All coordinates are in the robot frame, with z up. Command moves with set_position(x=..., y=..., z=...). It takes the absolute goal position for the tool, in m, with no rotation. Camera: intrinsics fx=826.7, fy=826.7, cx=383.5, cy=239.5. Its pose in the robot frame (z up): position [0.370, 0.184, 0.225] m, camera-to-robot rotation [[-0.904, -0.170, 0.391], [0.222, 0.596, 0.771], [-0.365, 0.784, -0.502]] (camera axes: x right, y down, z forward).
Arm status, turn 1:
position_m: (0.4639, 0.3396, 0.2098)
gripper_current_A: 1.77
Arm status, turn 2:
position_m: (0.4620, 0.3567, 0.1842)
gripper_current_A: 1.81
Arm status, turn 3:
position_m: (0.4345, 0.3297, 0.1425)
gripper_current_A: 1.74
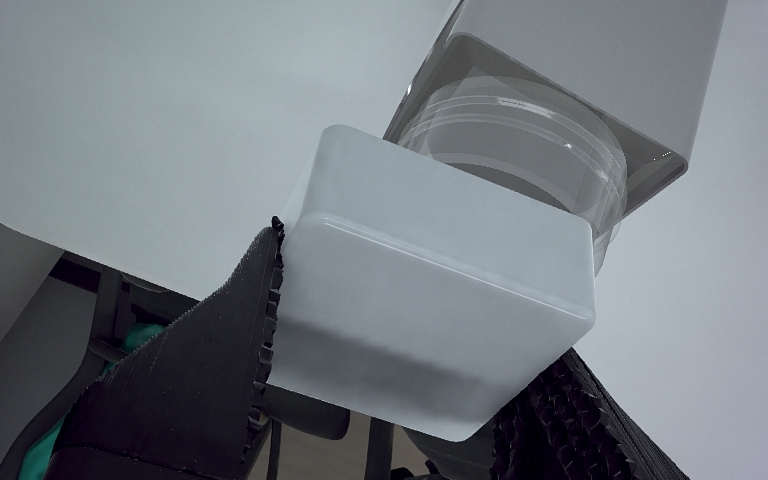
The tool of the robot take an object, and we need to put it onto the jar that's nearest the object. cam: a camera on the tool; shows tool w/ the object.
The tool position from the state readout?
(0.4345, 0.3297, 0.1425)
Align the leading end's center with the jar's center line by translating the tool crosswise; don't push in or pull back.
set_position(x=0.4205, y=0.3327, z=0.1425)
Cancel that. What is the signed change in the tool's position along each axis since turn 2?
(-0.0275, -0.0270, -0.0417)
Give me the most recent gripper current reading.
1.74 A
